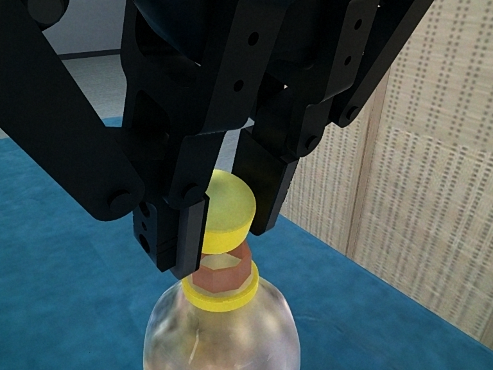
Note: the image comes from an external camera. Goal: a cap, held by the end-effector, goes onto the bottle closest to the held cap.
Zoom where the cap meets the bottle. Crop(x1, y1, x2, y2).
crop(150, 180, 290, 320)
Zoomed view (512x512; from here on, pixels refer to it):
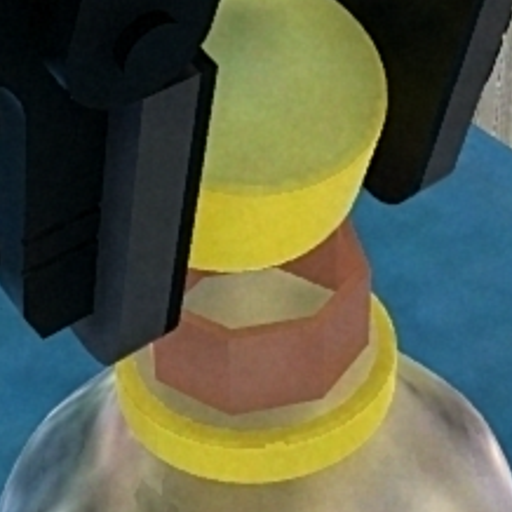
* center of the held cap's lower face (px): (217, 152)
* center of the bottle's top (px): (254, 258)
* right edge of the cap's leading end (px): (358, 161)
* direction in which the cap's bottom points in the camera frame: [-0.22, 0.68, 0.70]
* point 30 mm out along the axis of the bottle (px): (247, 1)
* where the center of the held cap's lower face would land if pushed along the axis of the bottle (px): (220, 237)
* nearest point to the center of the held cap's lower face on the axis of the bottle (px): (251, 172)
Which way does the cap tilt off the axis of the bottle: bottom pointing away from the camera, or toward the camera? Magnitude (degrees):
away, 18 deg
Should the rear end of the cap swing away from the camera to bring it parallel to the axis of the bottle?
yes
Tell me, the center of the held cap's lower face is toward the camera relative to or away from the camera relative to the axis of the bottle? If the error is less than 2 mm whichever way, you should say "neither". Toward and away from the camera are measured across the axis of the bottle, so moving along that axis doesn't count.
away
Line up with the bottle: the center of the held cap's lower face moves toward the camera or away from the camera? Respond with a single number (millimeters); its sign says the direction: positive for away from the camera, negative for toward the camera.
-3.6
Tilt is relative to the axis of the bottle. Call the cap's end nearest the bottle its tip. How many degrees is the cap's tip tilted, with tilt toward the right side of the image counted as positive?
-10°
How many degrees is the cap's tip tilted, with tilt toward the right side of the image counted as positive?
-10°
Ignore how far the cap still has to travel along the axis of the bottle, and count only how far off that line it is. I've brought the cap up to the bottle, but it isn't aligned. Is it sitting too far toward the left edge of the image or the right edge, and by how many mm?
The left edge, 3.4 mm
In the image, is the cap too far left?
Yes
